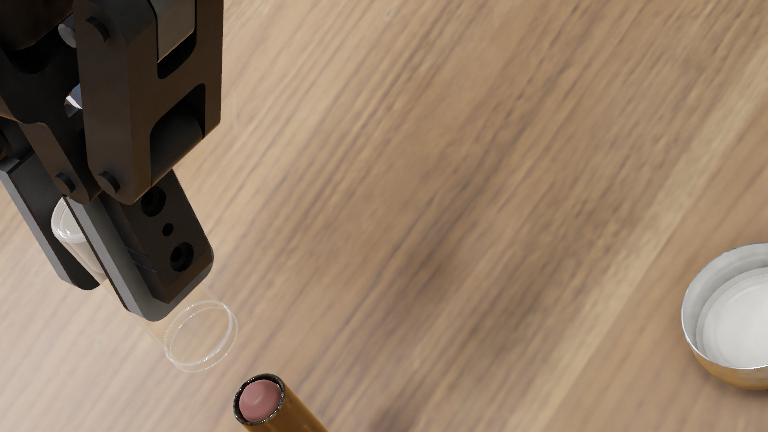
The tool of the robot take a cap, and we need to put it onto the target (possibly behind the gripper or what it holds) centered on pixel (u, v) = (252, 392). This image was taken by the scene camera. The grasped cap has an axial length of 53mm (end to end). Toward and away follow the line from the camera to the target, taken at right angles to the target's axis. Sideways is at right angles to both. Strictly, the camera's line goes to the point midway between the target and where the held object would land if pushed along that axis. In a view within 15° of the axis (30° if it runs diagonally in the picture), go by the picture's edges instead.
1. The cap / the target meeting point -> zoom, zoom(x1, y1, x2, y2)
zoom(100, 212, 320, 432)
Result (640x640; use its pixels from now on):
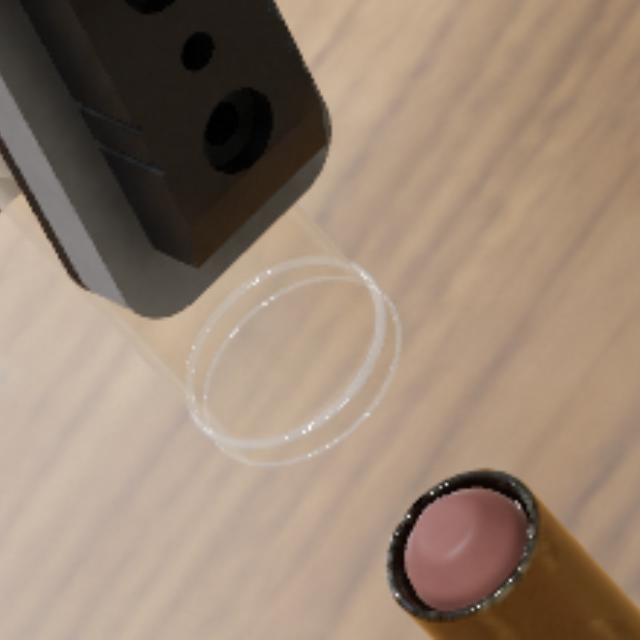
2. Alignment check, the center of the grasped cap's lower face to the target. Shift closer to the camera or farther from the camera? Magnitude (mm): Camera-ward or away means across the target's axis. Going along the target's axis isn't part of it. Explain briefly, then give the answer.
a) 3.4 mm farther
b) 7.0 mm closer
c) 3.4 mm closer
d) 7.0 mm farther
Bottom at (302, 371), target at (444, 525)
Gap along the axis ≈ 32.1 mm
Pushed straight on, it lands at (487, 566)
Its miss has a component of 59.8 px closer to the camera
Scale that way ≈ 8.6 px/mm
Offset = 59.8 / 8.6 = 7.0 mm
Answer: d
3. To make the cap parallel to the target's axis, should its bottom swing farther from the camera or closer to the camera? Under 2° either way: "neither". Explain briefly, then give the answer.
If it were straight, the cap would be seen about 45° from end-on
It's seen about 46° from end-on
Its back end leans 46 - 45 = 1° farther from the camera, so its bottom points closer to the camera
Answer: neither
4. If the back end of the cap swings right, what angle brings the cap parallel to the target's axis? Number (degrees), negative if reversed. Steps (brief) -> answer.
Bottom at (302, 371)
10 mm back along its center line: (241, 304)
If it were straight, that would be at (240, 305)
The difference has a component of 2.0 px right
At about 12.76 px/mm, that's 2.0 / 12.76 = 0.2 mm
Its back end leans asin(0.2 / 10) = 1° that way, so its bottom points left
Answer: -1
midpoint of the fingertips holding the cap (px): (85, 118)
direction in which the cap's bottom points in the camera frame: [0.41, 0.58, 0.70]
